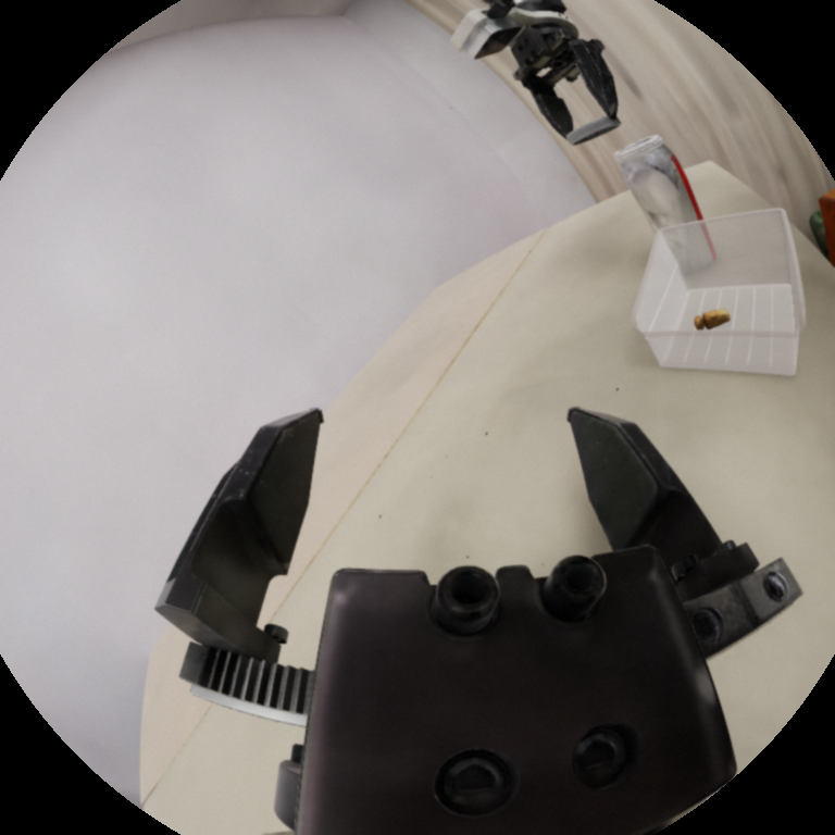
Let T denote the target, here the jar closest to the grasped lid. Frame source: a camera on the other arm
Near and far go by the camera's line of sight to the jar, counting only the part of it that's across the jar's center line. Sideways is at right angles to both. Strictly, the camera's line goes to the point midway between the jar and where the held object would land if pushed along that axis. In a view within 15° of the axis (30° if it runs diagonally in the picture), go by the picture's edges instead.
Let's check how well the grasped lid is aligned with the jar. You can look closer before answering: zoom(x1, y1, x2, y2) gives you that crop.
zoom(550, 80, 690, 220)
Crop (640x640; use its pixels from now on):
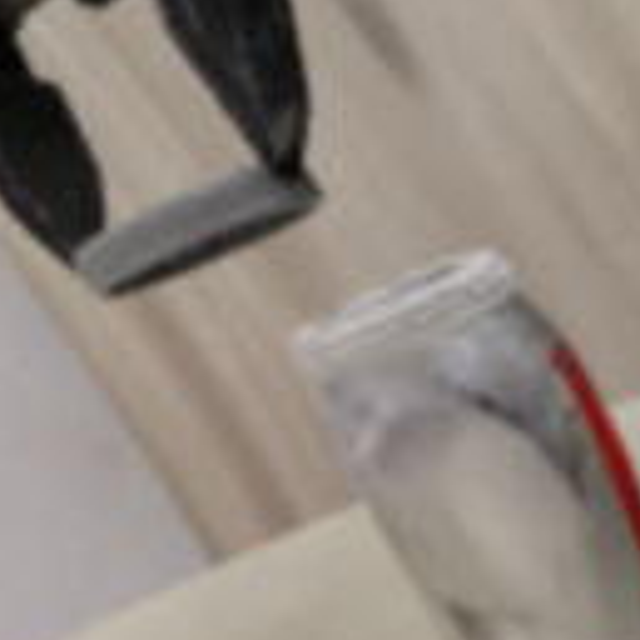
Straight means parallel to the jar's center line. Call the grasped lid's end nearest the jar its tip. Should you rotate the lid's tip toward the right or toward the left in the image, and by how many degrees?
Toward the right, 3°
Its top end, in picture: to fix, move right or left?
left
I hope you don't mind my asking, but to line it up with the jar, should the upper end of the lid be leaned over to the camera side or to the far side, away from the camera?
Camera side
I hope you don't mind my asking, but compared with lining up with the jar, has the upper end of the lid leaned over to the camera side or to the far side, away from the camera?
Far side
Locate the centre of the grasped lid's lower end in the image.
[211, 250]
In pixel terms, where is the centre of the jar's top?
[391, 292]
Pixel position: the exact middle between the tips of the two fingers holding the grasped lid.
[195, 229]
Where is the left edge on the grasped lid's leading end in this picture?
[97, 302]
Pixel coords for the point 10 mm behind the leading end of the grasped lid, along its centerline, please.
[182, 204]
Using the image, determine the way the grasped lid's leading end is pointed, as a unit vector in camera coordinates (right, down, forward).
[0.55, 0.75, 0.38]
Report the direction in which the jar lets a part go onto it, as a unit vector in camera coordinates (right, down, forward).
[0.63, 0.67, 0.38]
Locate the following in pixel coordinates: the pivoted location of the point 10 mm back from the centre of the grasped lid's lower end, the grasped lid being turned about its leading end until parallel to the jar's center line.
[179, 205]
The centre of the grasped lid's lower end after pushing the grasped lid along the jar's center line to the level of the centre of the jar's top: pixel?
[272, 341]
